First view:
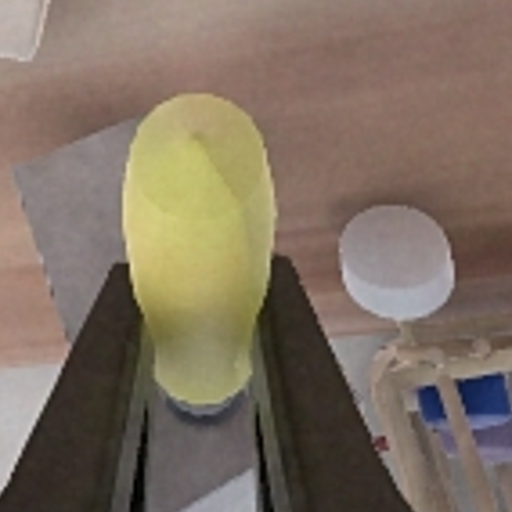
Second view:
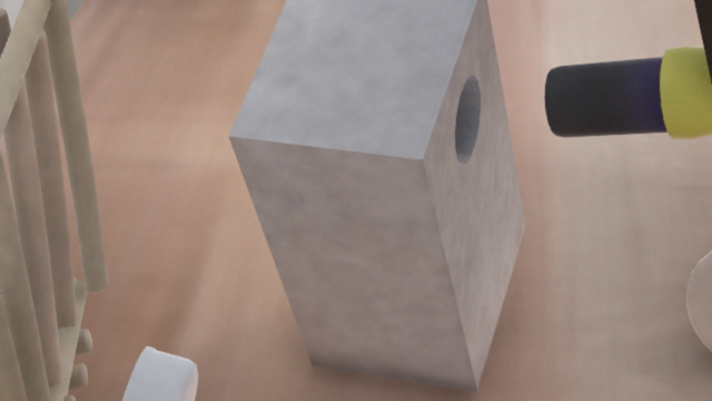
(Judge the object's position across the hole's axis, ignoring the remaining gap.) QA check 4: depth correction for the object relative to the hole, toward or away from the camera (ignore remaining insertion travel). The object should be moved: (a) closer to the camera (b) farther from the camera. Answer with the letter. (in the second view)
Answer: b
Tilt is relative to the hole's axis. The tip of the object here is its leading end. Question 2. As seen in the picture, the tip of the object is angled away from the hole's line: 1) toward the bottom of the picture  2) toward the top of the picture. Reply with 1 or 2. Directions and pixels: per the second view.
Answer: 1
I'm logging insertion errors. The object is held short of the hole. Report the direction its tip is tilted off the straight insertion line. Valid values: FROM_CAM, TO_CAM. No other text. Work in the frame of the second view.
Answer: FROM_CAM
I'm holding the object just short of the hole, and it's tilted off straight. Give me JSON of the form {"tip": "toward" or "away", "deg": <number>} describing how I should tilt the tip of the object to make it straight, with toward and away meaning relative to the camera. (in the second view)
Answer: {"tip": "toward", "deg": 5.8}
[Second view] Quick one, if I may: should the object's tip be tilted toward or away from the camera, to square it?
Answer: Toward
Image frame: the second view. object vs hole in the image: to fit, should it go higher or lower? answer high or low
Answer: low
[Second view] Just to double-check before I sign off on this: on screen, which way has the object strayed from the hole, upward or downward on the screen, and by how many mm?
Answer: Upward, 5.4 mm
